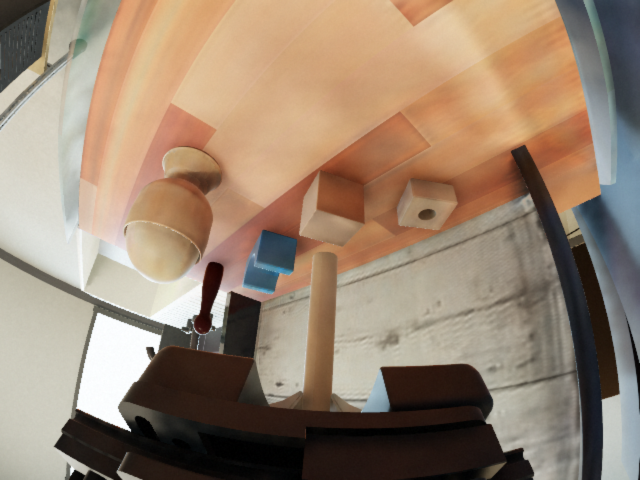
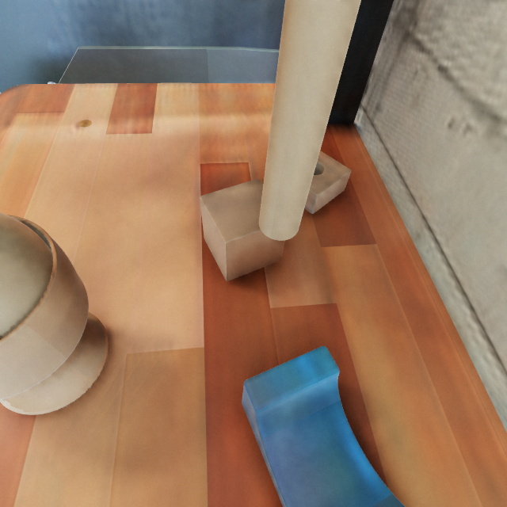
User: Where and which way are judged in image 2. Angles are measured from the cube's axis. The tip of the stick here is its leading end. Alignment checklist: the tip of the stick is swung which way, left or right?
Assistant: left
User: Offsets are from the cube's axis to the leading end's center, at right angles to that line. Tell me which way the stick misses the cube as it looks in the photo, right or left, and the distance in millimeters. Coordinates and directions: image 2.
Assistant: Right, 14.8 millimeters
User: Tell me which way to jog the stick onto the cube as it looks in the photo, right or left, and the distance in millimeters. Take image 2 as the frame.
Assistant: Left, 14.8 millimeters
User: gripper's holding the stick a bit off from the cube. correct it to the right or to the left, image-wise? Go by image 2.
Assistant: to the left
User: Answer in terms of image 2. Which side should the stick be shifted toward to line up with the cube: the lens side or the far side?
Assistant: the far side
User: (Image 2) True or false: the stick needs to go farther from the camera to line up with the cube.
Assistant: True
